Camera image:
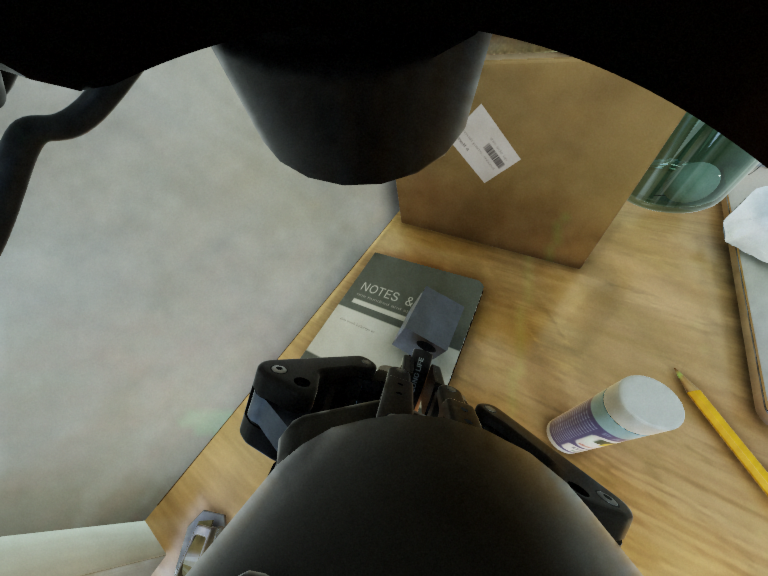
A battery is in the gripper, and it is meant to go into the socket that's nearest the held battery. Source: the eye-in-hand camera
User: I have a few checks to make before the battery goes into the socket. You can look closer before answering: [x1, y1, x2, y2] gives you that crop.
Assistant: [390, 320, 490, 420]
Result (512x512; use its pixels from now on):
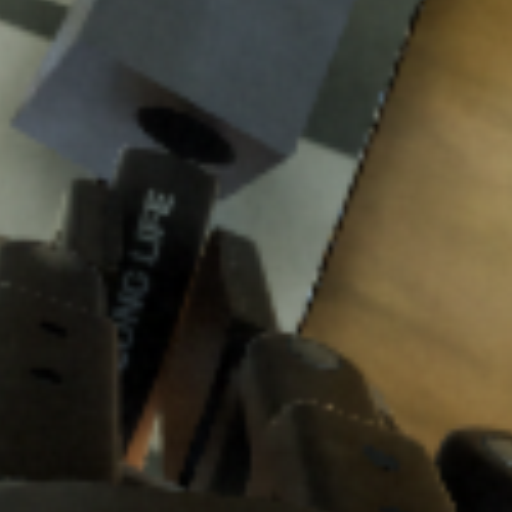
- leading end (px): x=171, y=163
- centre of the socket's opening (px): x=184, y=136
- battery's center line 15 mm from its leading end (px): x=140, y=272
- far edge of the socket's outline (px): x=176, y=154
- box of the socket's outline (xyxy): [135, 105, 235, 166]
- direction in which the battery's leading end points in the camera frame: [0.32, -0.88, 0.36]
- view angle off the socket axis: 68°

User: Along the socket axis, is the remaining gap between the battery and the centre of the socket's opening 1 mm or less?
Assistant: no
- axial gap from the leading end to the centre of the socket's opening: 7 mm
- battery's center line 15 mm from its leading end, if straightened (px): x=127, y=262
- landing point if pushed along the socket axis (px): x=190, y=120

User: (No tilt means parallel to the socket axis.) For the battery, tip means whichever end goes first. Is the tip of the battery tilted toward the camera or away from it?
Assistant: toward

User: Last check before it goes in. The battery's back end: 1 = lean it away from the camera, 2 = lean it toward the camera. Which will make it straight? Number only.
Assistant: 2

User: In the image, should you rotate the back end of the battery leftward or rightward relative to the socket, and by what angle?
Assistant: Leftward, 8°
